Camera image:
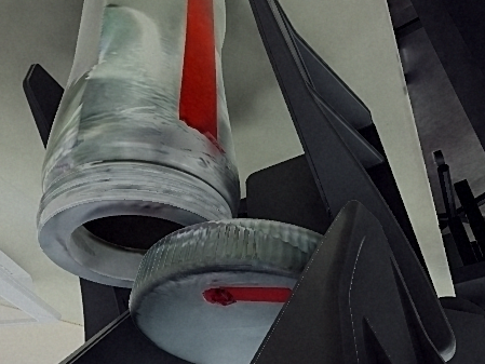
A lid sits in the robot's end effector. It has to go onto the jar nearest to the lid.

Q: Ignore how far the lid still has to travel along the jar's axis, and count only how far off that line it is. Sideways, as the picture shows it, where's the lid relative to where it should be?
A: Too far right
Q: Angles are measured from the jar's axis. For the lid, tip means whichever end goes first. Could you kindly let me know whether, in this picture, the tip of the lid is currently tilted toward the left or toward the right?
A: The tip is tilted toward the right.
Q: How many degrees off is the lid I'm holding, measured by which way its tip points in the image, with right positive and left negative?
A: 10°
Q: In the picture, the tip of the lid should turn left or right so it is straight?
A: left
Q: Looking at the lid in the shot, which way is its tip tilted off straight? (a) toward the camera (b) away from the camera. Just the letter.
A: b
